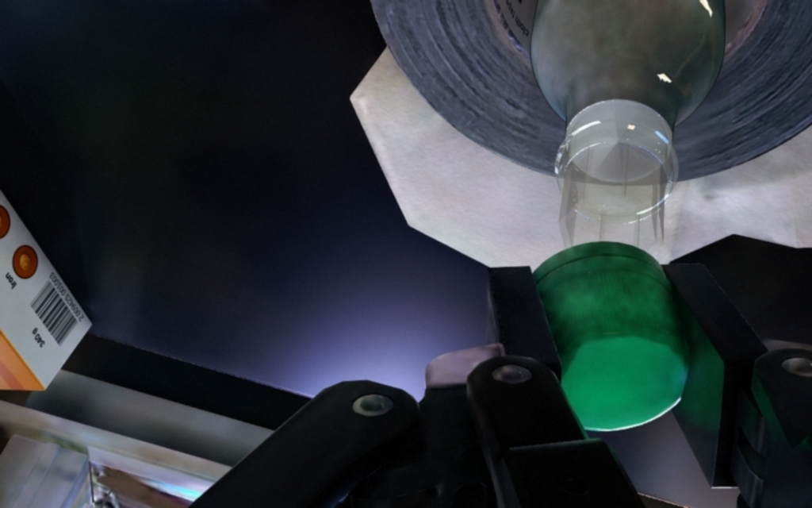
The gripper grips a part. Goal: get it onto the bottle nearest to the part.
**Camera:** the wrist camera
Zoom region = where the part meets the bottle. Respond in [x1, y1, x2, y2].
[352, 40, 812, 500]
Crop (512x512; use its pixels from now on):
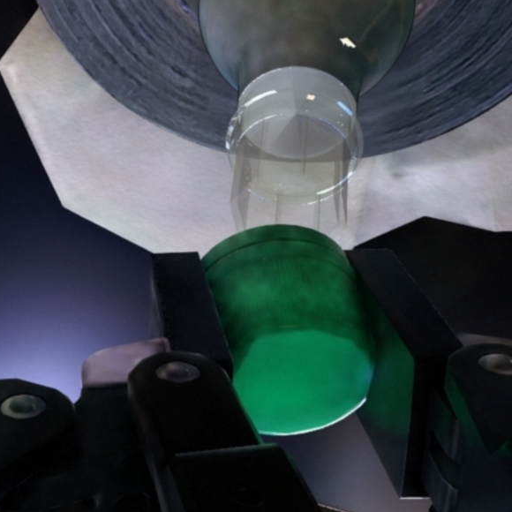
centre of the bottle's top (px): (287, 215)
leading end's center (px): (269, 283)
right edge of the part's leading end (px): (350, 278)
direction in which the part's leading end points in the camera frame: [-0.01, -0.67, 0.74]
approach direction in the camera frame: [0.20, -0.70, 0.69]
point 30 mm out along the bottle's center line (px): (277, 343)
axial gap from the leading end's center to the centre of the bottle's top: 25 mm
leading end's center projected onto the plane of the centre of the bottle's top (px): (279, 180)
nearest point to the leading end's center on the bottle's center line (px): (279, 318)
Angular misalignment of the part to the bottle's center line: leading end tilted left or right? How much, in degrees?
left, 12°
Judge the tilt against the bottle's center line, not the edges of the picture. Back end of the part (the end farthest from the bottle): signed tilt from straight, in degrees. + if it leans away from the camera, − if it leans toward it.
-2°
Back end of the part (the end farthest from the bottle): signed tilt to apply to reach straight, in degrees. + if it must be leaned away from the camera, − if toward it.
2°
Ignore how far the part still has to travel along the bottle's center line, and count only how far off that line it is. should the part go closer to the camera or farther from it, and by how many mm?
farther from the camera, 8 mm
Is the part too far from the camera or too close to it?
Too close to the camera, by 8 mm.
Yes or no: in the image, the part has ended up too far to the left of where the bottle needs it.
Yes
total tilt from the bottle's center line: 13°
